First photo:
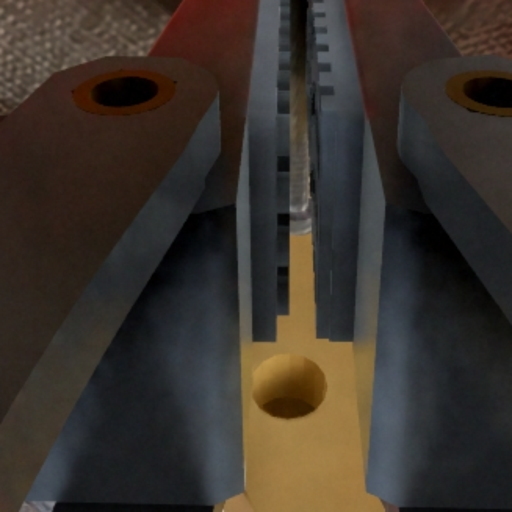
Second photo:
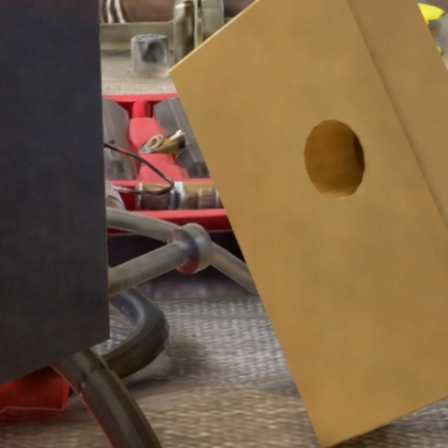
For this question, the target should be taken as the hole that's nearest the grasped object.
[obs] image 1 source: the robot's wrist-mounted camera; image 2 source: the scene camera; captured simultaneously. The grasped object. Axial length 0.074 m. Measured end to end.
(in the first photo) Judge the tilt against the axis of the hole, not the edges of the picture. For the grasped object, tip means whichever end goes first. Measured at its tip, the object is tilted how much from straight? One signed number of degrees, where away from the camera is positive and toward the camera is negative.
-7°
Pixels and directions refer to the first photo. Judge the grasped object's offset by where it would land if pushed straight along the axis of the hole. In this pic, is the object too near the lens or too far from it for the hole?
Too far
